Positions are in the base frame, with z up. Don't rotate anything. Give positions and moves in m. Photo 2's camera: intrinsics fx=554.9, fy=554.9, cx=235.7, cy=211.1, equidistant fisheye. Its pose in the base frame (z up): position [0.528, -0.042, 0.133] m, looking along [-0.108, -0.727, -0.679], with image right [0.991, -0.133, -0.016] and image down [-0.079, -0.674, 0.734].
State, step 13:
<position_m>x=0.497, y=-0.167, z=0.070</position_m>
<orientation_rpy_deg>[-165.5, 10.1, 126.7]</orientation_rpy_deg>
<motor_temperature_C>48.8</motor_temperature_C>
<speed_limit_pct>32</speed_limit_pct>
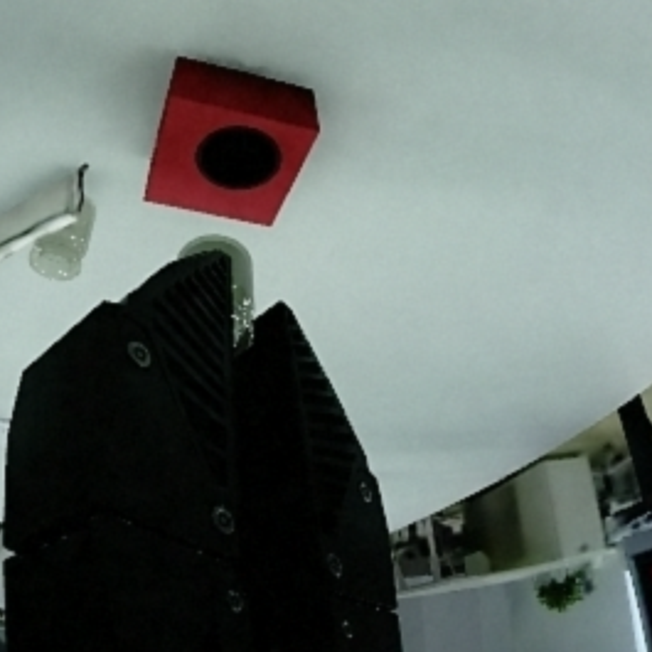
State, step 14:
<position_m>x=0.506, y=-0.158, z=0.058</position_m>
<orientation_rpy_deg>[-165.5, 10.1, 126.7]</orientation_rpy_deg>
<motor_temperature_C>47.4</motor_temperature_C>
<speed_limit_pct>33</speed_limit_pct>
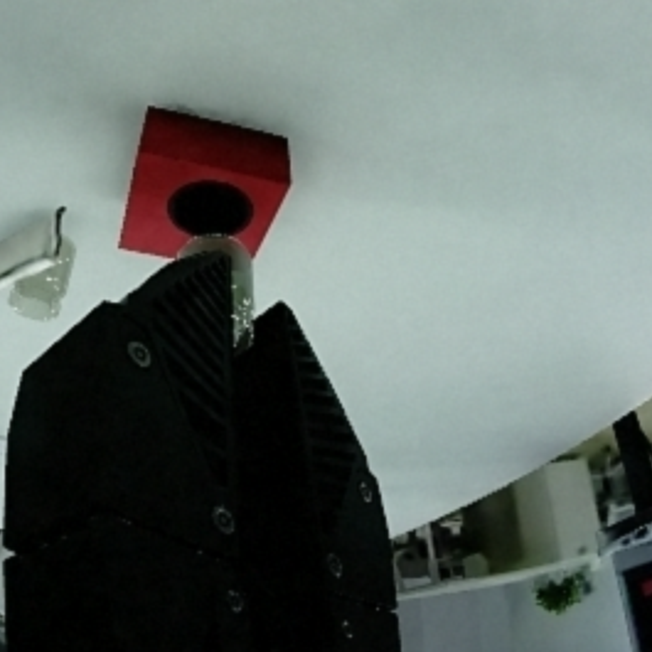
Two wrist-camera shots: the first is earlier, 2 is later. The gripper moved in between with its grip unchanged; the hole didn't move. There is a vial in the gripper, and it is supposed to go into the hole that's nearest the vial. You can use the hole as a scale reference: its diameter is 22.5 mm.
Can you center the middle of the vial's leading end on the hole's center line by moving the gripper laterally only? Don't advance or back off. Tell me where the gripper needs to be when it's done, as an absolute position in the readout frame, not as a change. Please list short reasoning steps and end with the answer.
Now at x=0.506, y=-0.158, z=0.058
Move by x=-0.001, y=0.004, z=0.000
x: 0.506 - 0.001 = 0.505
y: -0.158 + 0.004 = -0.154
z: 0.058 + 0.000 = 0.058
Final answer: x=0.505, y=-0.154, z=0.058
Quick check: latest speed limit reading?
33%
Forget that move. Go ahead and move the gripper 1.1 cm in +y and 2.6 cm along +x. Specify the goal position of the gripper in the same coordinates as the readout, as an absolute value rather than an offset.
x=0.532, y=-0.147, z=0.058
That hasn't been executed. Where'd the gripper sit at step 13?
x=0.497, y=-0.167, z=0.070
